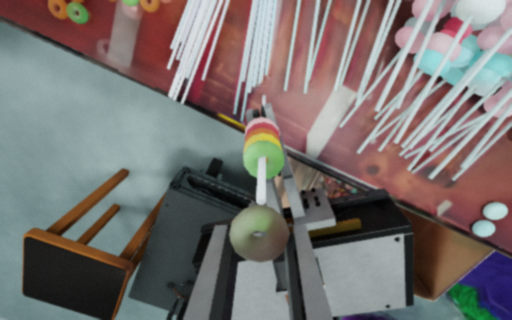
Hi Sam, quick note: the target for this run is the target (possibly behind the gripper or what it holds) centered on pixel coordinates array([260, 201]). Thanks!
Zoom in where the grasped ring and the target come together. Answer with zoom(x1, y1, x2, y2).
zoom(210, 160, 310, 260)
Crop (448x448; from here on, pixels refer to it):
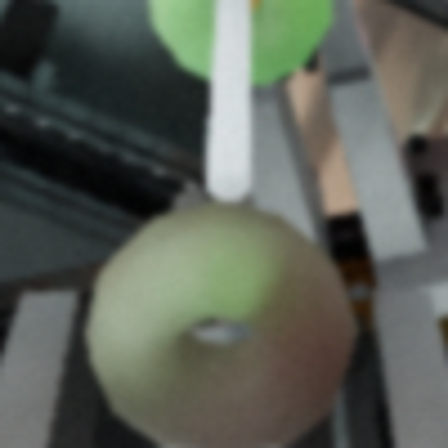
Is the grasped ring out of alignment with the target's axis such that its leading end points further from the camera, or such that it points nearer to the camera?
further
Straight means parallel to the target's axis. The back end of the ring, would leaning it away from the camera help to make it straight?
Yes
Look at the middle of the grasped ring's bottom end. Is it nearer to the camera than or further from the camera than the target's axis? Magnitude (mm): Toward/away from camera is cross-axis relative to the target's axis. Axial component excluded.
7.9 mm further
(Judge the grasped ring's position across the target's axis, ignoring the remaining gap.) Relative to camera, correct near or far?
Near
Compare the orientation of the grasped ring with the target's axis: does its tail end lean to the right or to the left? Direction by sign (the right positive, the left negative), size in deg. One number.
0
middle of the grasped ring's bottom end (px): [222, 295]
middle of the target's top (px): [227, 186]
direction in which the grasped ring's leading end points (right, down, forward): [0.05, -0.36, 0.93]
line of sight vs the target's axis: 36°
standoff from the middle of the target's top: 2.3 mm
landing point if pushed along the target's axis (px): [223, 274]
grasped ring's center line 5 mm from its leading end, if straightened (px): [220, 346]
